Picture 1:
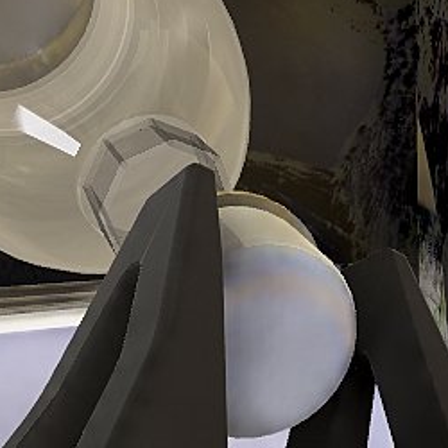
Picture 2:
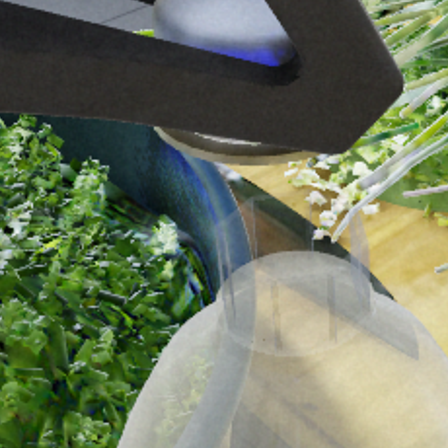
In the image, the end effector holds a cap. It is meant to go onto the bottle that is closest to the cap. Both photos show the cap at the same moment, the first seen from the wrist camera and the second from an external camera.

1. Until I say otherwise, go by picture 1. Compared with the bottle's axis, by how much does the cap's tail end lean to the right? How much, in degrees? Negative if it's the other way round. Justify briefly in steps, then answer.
Leading end at [221, 292]
10 mm back along its center line: [241, 319]
If it were straight, that would be at [244, 322]
The difference has a component of 3.0 px to the left
At about 6.57 px/mm, that's 3.0 / 6.57 = 0.5 mm
Its tail end leans asin(0.5 / 10) = 3° that way, so its leading end points to the right
Answer: -3
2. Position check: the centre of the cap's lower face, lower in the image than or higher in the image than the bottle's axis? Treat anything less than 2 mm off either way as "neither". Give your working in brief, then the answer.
Leading end at [221, 292], bottle at [169, 208]
Gap along the axis ≈ 26.5 mm
Pushed straight on, it lands at [172, 229]
Its miss has a component of 21.5 px toward the bottom of the picture
Scale that way ≈ 5.24 px/mm
Offset = 21.5 / 5.24 = 4.1 mm
Answer: Lower
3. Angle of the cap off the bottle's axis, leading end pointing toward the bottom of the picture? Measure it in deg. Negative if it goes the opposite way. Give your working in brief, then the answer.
Leading end at [221, 292]
10 mm back along its center line: [241, 319]
If it were straight, that would be at [244, 322]
The difference has a component of 2.9 px toward the top of the picture
At about 6.3 px/mm, that's 2.9 / 6.3 = 0.5 mm
Its tail end leans asin(0.5 / 10) = 3° that way, so its leading end points toward the bottom of the picture
Answer: +3
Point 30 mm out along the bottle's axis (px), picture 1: [226, 278]
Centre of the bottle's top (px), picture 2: [291, 235]
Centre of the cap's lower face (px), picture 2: [262, 108]
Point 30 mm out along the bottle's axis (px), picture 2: [281, 78]
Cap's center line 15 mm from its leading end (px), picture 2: [257, 17]
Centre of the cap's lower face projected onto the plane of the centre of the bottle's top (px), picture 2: [272, 246]
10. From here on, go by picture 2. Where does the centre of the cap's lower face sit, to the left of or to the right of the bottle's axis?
Left
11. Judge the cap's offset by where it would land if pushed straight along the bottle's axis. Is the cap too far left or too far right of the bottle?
left
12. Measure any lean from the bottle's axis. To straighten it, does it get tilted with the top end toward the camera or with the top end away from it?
Top toward
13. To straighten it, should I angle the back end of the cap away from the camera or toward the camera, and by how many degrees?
Toward the camera, 4 degrees
